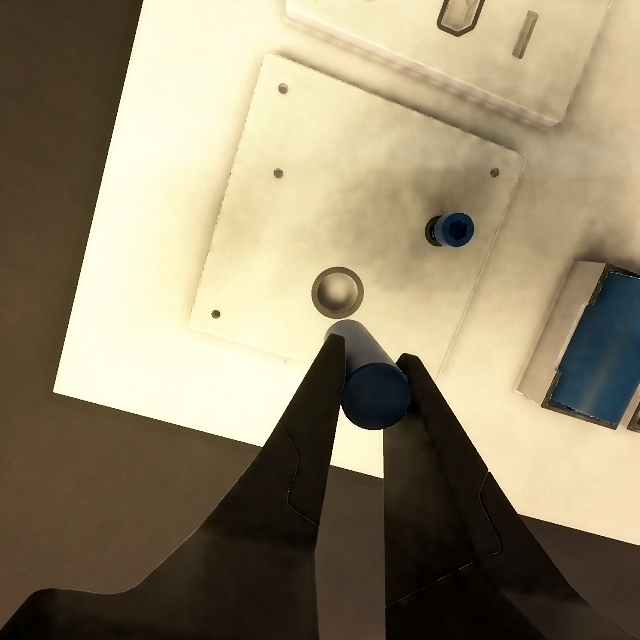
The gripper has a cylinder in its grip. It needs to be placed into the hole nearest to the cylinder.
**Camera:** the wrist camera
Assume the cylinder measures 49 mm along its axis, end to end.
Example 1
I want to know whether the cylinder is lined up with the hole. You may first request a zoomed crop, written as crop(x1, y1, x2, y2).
crop(210, 240, 430, 460)
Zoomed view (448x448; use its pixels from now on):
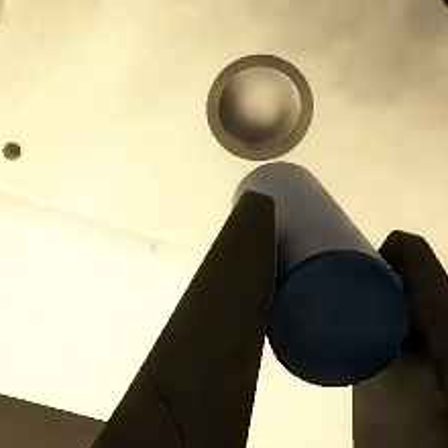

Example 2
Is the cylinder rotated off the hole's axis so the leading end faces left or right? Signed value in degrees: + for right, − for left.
0.8

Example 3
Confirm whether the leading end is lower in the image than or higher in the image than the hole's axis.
Lower

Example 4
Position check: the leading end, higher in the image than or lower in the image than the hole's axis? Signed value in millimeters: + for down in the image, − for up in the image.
11.7
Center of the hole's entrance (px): (260, 108)
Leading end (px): (278, 208)
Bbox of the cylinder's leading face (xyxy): [231, 161, 326, 254]
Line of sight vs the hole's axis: 11.0 degrees
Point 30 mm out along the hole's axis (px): (282, 133)
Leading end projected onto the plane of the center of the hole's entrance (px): (253, 164)
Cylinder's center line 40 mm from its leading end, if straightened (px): (328, 294)
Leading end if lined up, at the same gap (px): (287, 139)
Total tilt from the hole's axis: 1.0 degrees
